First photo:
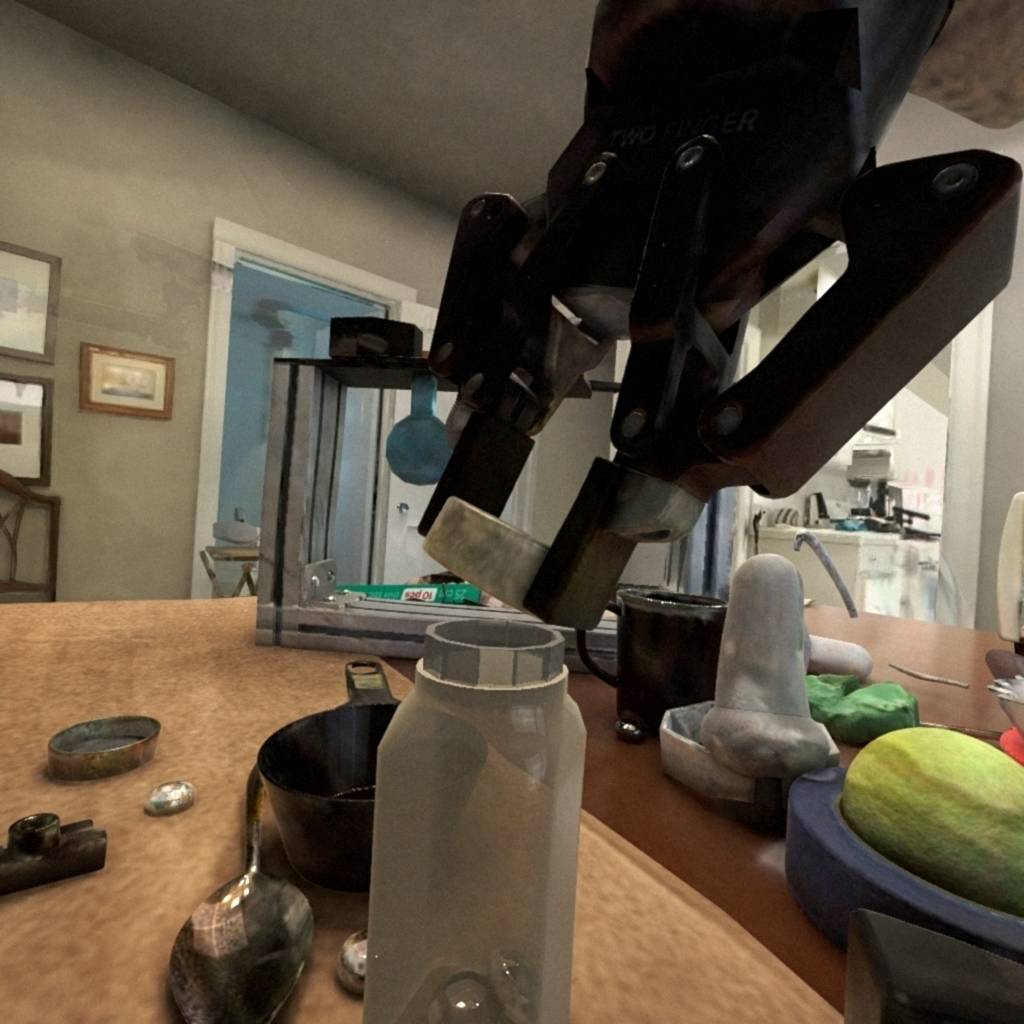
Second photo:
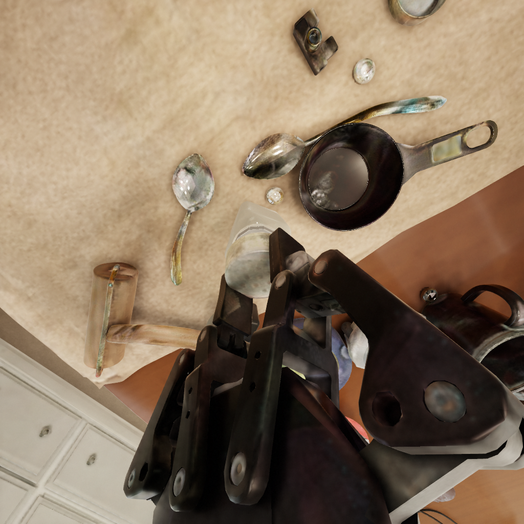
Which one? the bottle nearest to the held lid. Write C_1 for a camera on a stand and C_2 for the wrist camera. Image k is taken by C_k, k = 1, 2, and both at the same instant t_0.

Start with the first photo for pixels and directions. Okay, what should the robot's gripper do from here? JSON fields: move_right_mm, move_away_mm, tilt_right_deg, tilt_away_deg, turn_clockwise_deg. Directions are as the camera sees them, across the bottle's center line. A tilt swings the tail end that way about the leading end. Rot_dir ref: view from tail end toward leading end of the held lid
{"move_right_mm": 1.5, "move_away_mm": -0.2, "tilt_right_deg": -26, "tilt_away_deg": -1, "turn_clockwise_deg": 0}
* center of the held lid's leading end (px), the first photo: (491, 586)
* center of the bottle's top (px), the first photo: (494, 631)
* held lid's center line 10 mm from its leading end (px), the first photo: (510, 551)
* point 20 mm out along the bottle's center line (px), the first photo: (499, 553)
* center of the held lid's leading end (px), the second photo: (259, 258)
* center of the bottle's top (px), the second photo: (258, 254)
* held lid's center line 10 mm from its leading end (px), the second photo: (260, 270)
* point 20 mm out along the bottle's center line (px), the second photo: (259, 265)
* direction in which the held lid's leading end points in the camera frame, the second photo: [-0.06, -0.71, 0.70]
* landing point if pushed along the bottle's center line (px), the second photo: (258, 252)
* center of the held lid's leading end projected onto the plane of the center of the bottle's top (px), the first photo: (488, 631)
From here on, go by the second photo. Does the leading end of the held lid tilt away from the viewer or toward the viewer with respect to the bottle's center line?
toward
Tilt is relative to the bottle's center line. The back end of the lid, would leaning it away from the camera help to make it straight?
No
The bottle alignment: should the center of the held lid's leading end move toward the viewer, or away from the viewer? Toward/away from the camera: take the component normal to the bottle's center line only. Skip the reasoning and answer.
away
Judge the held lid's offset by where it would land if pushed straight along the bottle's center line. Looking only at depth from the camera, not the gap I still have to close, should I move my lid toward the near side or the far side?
Toward the far side.
